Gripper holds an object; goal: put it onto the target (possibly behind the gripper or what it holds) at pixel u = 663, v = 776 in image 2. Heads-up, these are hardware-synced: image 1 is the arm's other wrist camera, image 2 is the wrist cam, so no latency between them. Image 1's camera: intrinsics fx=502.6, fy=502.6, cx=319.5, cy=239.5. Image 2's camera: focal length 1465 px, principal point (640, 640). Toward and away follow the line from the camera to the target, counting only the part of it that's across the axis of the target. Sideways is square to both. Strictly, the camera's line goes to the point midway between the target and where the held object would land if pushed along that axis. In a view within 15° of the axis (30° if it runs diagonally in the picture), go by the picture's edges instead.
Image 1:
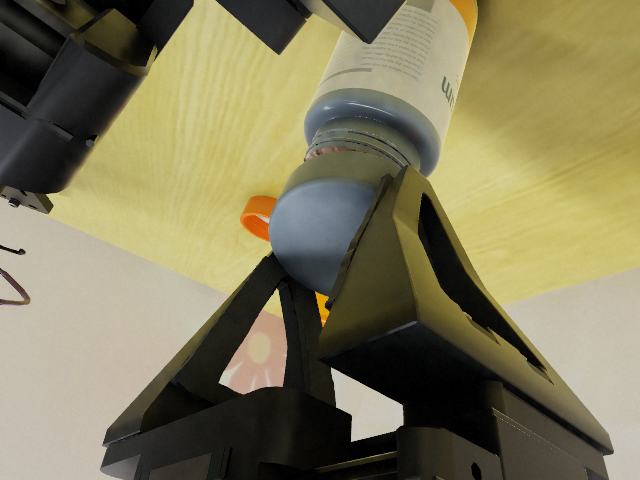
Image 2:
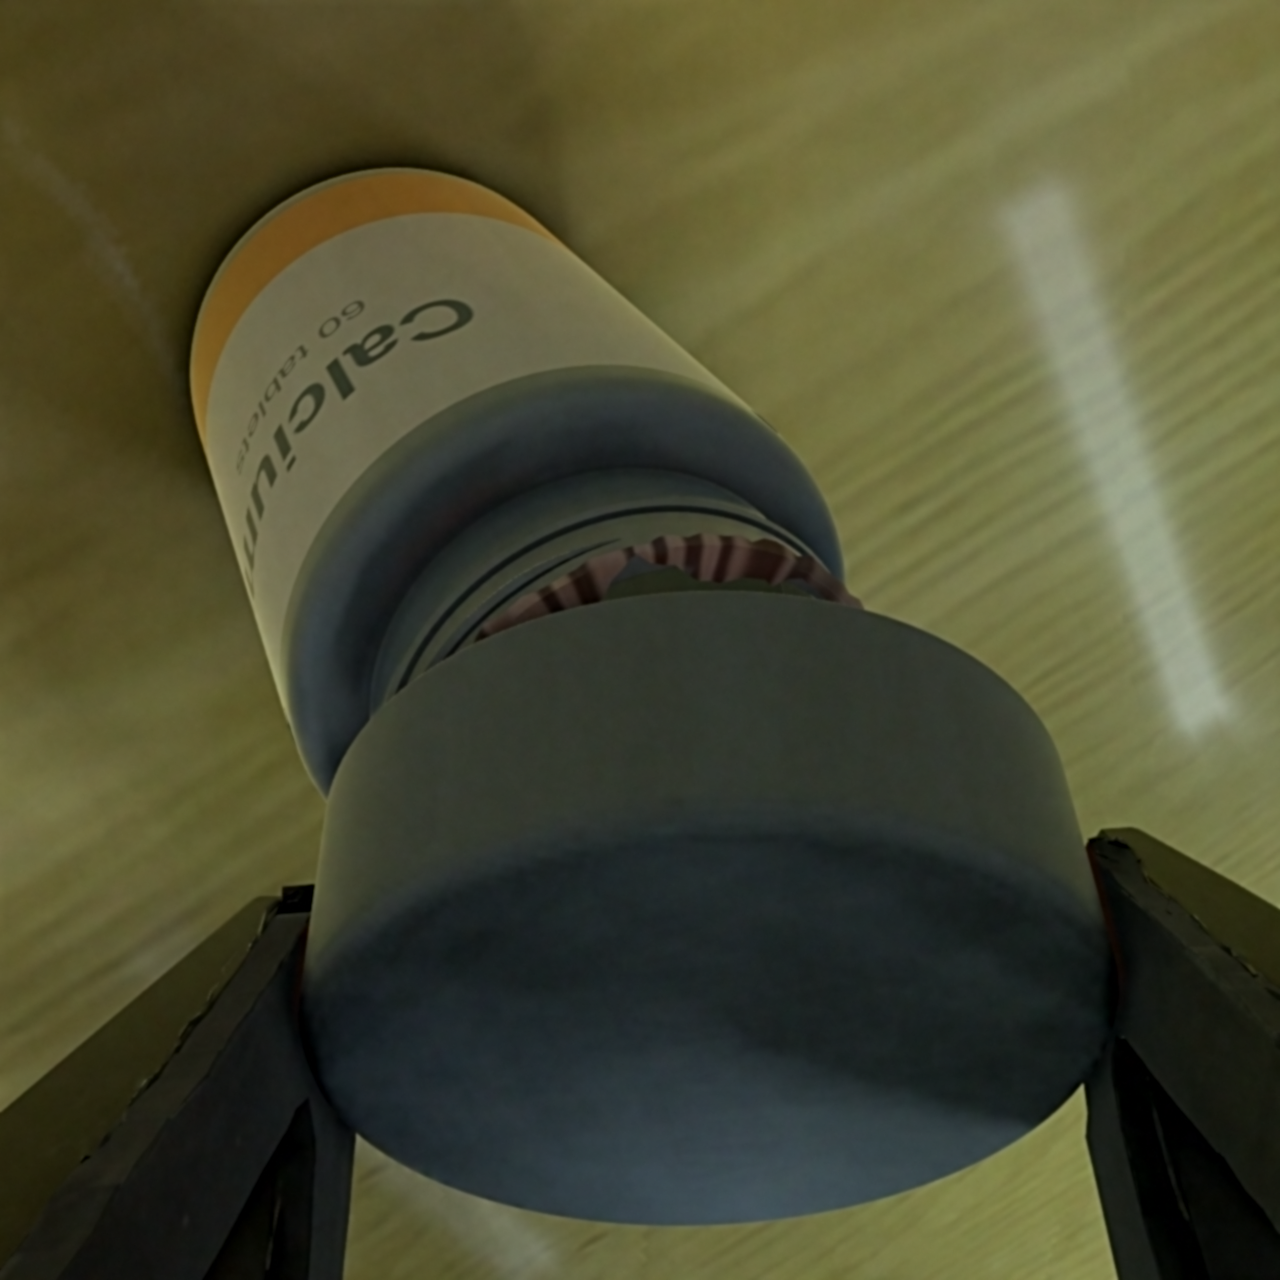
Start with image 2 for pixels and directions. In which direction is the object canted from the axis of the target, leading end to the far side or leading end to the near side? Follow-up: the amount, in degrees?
near side, 4.9 degrees
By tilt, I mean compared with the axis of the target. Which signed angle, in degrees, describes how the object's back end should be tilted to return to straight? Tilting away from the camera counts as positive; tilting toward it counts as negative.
-4.9°
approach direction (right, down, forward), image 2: [-0.35, -0.49, 0.80]
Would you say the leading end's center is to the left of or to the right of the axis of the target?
left
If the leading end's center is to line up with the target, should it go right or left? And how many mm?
right, 1 mm
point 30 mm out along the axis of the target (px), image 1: (328, 263)
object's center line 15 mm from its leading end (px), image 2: (707, 1048)
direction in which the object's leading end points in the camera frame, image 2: [-0.02, -0.71, 0.70]
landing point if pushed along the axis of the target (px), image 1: (362, 189)
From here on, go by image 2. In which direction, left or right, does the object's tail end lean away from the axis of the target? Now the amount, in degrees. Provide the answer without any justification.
left, 23.3 degrees
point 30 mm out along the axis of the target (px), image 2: (846, 1056)
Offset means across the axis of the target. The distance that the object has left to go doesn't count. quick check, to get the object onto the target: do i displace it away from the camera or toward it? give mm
away from the camera, 3 mm
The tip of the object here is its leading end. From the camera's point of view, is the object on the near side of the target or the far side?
The near side.
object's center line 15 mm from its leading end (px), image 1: (344, 244)
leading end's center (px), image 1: (353, 216)
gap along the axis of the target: 11 mm
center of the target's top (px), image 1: (354, 187)
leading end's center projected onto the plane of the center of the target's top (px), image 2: (638, 761)
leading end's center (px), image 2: (695, 851)
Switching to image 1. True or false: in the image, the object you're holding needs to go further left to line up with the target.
True
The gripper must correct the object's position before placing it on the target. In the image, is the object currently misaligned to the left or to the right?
To the right
